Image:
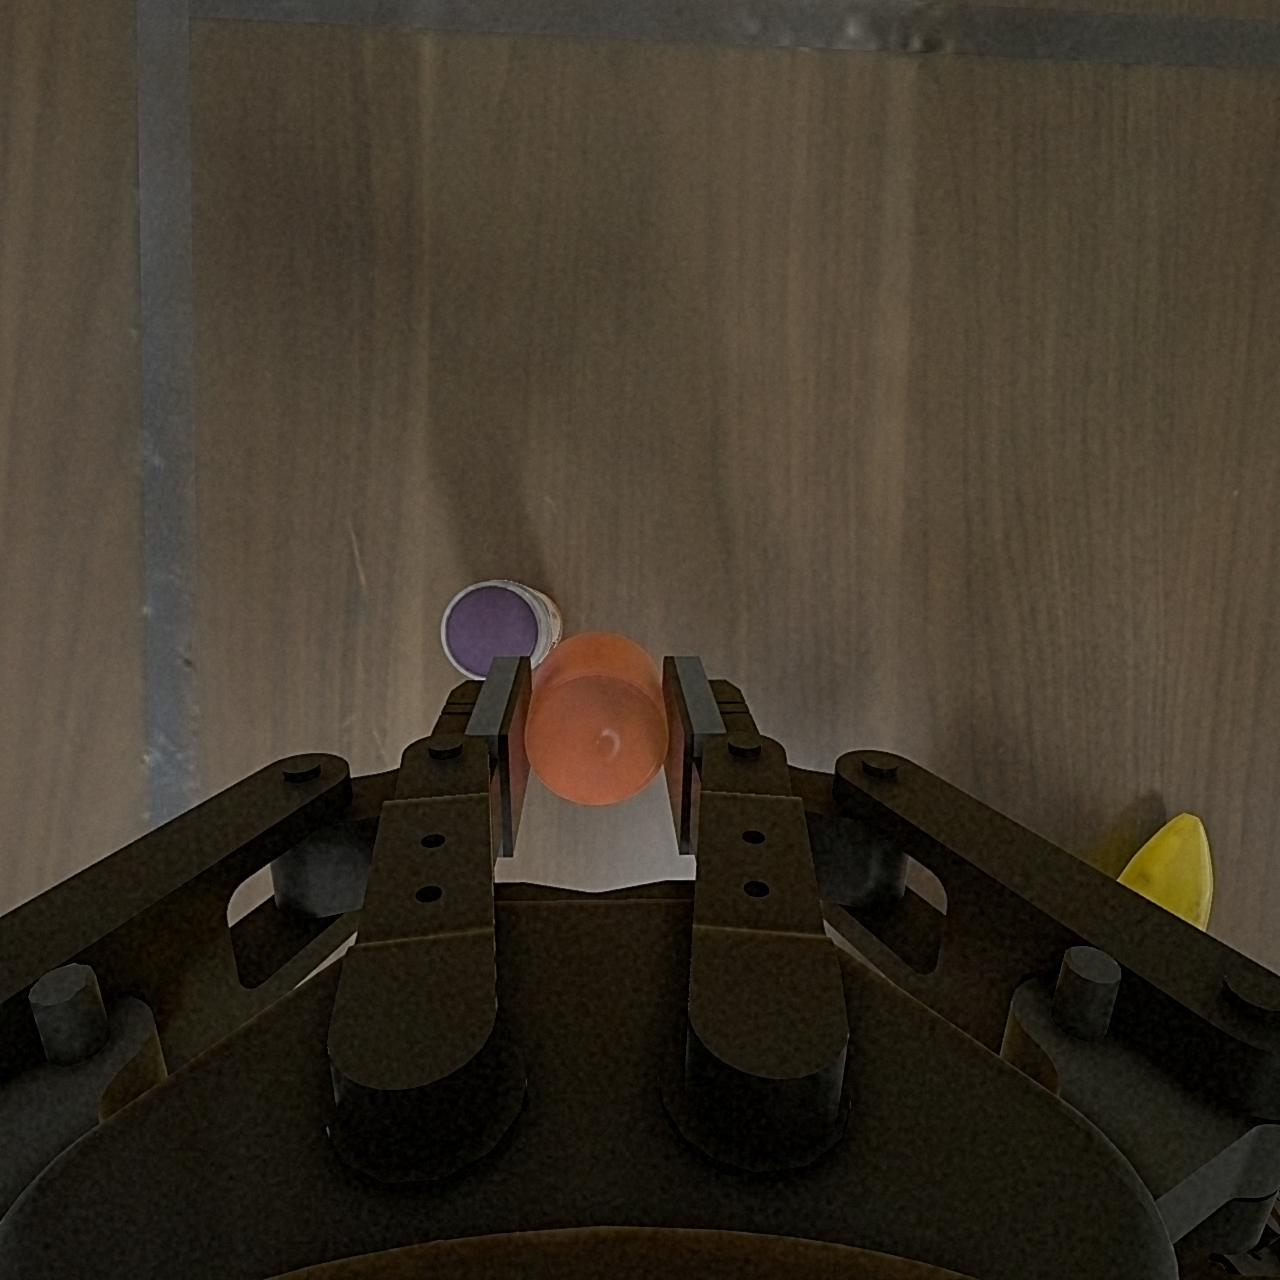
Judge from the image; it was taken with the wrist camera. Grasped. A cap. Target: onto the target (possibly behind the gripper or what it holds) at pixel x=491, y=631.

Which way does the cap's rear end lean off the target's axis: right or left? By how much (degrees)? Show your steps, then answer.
Leading end at (598,693)
20 mm back along its center line: (597,731)
If it were straight, that would be at (598,704)
The difference has a component of 1.0 px left
At about 5.39 px/mm, that's 1.0 / 5.39 = 0.2 mm
Its rear end leans asin(0.2 / 20) = 1° that way, so its leading end points right
Final answer: 1 deg left

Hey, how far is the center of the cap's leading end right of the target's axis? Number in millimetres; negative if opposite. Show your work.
Leading end at (598,693), target at (491,631)
Gap along the axis ≈ 30.5 mm
Pushed straight on, it lands at (597,681)
Its miss has a component of 106.2 px right
Scale that way ≈ 4.07 px/mm
Offset = 106.2 / 4.07 = 26.1 mm
Final answer: +26.1

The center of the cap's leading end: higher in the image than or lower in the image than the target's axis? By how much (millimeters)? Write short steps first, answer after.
Leading end at (598,693), target at (491,631)
Gap along the axis ≈ 30.5 mm
Pushed straight on, it lands at (597,681)
Its miss has a component of 50.0 px down in the image
Scale that way ≈ 4.05 px/mm
Offset = 50.0 / 4.05 = 12.3 mm
Final answer: 12.3 mm lower

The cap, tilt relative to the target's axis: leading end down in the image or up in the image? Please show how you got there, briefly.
Leading end at (598,693)
20 mm back along its center line: (597,731)
If it were straight, that would be at (598,704)
The difference has a component of 27.7 px down in the image
At about 5.37 px/mm, that's 27.7 / 5.37 = 5.2 mm
Its rear end leans asin(5.2 / 20) = 15° that way, so its leading end points up in the image
Final answer: Up
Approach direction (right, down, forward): [-0.05, -0.03, 1.00]
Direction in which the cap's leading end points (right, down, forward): [-0.04, -0.29, 0.96]
